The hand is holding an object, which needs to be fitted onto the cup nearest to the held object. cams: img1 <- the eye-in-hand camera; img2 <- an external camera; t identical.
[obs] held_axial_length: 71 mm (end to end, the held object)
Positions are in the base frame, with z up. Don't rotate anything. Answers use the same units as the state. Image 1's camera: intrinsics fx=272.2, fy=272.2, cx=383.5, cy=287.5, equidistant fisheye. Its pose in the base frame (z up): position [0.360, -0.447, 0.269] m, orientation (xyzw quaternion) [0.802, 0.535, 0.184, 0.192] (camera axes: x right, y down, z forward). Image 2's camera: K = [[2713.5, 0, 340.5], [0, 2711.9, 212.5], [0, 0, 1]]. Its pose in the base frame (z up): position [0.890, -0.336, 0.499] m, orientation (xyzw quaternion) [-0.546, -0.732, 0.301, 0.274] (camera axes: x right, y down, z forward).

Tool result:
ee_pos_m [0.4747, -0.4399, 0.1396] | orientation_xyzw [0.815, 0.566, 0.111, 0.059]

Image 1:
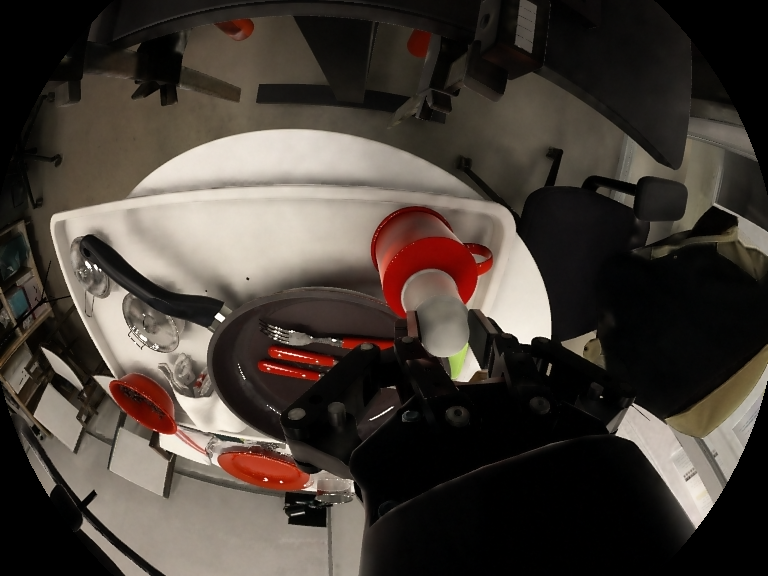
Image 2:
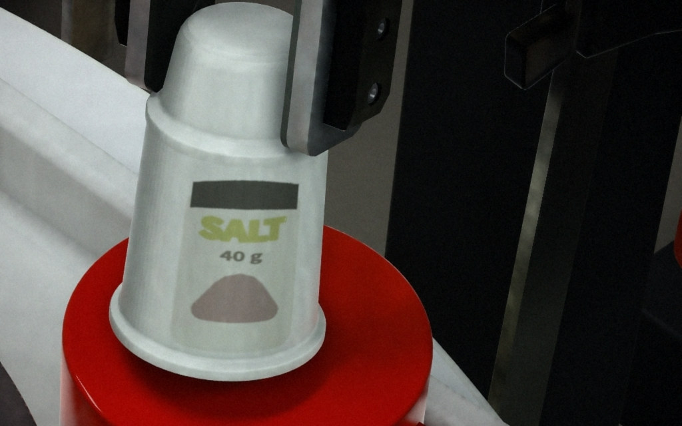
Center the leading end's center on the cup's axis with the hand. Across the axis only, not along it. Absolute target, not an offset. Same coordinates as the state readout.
[0.4687, -0.4343, 0.1396]
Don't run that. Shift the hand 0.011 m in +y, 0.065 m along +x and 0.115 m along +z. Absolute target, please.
[0.5397, -0.4289, 0.2546]
